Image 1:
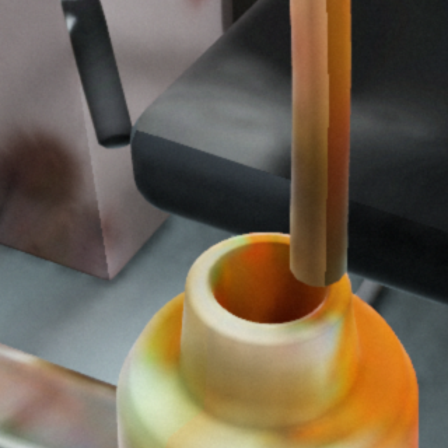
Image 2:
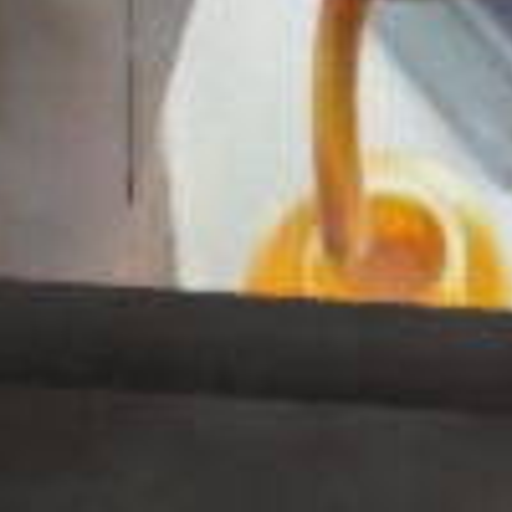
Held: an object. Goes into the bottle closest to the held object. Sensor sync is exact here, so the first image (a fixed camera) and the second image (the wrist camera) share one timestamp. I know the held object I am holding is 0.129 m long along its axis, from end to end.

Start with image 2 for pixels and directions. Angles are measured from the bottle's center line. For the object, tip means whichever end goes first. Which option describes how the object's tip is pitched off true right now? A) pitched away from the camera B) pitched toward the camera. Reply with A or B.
B
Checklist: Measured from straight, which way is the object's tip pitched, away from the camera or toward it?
The tip is pitched 7° toward the camera.
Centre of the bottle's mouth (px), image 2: [390, 247]
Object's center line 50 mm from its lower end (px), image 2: [367, 38]
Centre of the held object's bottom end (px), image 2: [344, 245]
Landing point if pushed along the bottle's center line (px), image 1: [318, 299]
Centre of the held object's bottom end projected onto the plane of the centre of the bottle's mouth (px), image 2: [342, 257]
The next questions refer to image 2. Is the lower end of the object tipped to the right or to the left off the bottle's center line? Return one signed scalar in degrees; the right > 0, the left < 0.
+1
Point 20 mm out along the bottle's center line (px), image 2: [402, 195]
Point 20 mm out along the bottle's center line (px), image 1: [267, 151]
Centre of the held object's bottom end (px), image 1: [319, 269]
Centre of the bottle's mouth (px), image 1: [269, 282]
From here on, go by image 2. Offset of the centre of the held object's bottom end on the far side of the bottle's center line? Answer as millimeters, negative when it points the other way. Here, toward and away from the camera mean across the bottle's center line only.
-2
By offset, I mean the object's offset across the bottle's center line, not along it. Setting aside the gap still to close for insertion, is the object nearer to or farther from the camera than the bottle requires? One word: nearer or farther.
nearer
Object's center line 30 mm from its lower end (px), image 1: [304, 67]
